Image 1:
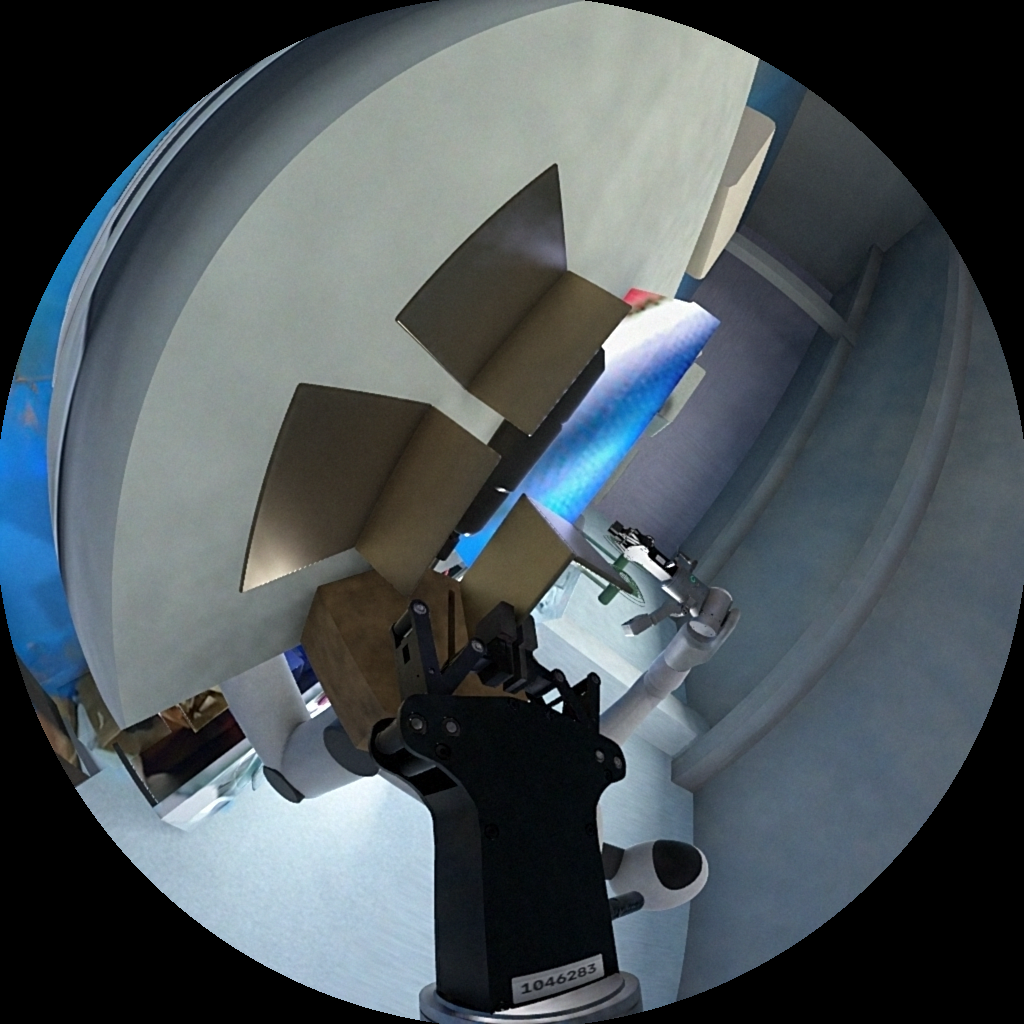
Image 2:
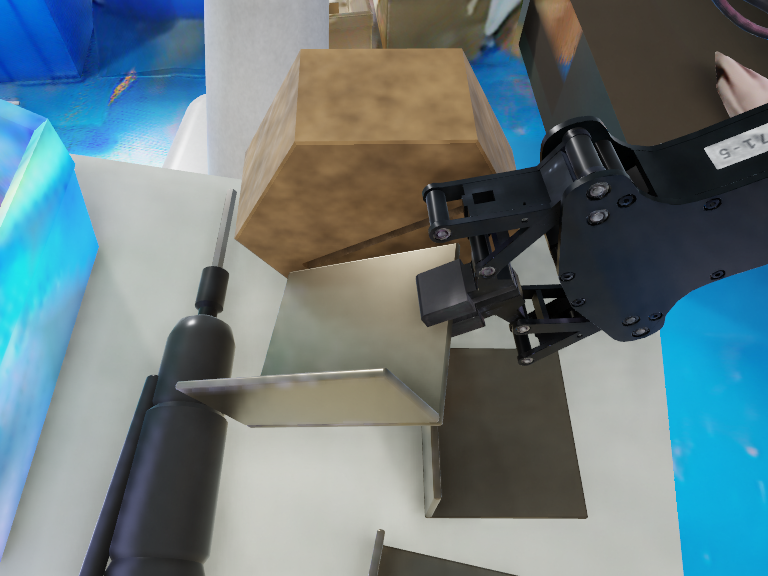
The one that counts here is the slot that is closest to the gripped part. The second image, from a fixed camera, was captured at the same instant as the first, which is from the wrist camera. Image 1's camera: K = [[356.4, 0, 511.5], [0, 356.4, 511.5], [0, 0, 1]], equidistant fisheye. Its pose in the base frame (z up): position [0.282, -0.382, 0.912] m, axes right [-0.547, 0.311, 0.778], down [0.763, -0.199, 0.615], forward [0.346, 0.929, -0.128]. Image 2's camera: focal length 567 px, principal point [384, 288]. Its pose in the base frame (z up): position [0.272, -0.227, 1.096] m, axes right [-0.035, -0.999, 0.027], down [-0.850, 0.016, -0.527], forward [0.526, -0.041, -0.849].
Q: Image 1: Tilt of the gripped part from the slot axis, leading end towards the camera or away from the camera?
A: towards

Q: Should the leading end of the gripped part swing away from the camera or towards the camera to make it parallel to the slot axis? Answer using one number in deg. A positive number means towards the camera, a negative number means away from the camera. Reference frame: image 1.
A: -10.6

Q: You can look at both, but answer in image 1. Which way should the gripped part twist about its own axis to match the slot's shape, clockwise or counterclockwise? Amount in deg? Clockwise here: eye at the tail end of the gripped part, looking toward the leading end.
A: 0.9° counterclockwise

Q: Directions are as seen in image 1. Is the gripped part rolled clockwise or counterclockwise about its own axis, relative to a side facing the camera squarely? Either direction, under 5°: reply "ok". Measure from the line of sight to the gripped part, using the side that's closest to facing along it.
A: counterclockwise

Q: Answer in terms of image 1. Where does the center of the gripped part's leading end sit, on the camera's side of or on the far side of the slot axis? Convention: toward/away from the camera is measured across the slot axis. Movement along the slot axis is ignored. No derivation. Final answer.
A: far side

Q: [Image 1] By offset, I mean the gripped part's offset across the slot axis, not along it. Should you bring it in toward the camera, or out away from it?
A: In toward the camera

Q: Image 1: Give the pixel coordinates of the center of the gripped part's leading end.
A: [466, 621]

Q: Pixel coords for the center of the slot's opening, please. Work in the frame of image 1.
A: [451, 639]

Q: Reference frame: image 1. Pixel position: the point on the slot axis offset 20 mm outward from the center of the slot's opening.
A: [469, 617]

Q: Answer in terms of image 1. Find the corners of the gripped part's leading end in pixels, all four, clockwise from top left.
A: [458, 583], [462, 585], [478, 674], [473, 672]

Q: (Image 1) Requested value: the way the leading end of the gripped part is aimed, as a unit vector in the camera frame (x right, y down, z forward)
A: [-0.57, 0.80, 0.17]

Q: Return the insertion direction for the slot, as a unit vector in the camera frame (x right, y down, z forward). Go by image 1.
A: [-0.55, 0.76, 0.35]

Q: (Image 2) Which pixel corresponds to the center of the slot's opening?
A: [383, 237]

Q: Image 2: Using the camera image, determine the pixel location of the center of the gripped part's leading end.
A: [368, 259]

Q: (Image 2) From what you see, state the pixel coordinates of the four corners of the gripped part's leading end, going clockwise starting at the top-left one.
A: [290, 270], [456, 241], [459, 246], [294, 274]

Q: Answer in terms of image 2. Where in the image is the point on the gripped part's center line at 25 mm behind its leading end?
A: [357, 312]

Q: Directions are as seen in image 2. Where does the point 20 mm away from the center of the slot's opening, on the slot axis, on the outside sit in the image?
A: [385, 277]

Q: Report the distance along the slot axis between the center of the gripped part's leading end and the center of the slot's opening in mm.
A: 11.0 mm

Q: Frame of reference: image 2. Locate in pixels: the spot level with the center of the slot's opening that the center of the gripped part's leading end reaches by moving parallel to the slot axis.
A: [367, 237]

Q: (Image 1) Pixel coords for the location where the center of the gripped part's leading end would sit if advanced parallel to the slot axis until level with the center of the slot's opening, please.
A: [456, 633]
